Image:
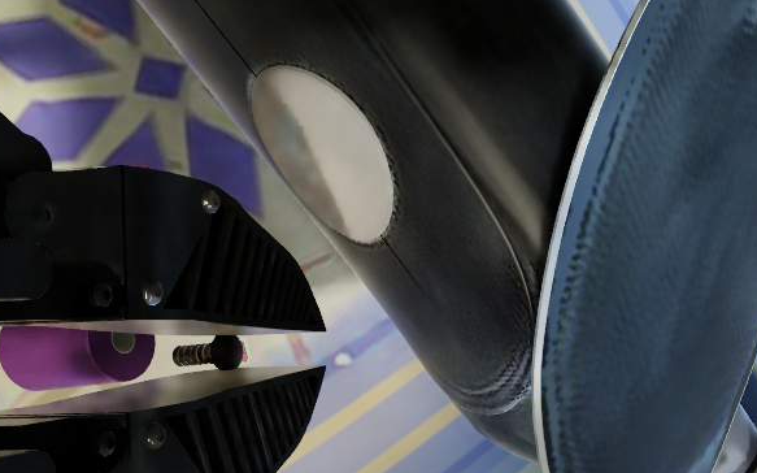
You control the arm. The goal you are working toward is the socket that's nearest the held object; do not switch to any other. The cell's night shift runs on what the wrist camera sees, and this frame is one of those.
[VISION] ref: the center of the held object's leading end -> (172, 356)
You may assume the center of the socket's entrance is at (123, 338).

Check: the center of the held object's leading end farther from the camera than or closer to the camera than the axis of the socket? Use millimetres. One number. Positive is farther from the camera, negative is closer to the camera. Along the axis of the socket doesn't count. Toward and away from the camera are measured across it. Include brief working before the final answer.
Leading end at (172, 356), socket at (123, 338)
Gap along the axis ≈ 12.3 mm
Pushed straight in, it lands at (125, 362)
Its miss has a component of 1.5 px closer to the camera
Scale that way ≈ 3.55 px/mm
Offset = 1.5 / 3.55 = 0.4 mm
Final answer: -0.4
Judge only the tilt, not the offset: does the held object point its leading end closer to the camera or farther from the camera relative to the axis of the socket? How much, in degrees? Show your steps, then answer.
Leading end at (172, 356)
10 mm back along its center line: (211, 353)
If it were straight, that would be at (212, 352)
The difference has a component of 1.8 px closer to the camera
At about 3.18 px/mm, that's 1.8 / 3.18 = 0.6 mm
Its rear end leans asin(0.6 / 10) = 3° that way, so its leading end points farther from the camera
Final answer: Farther, 3°
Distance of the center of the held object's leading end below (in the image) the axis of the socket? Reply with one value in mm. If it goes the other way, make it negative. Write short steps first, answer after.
Leading end at (172, 356), socket at (123, 338)
Gap along the axis ≈ 12.3 mm
Pushed straight in, it lands at (125, 362)
Its miss has a component of 24.1 px down in the image
Scale that way ≈ 4.55 px/mm
Offset = 24.1 / 4.55 = 5.3 mm
Final answer: 5.3
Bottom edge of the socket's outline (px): (125, 352)
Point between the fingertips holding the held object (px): (264, 350)
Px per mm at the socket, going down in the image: 4.6
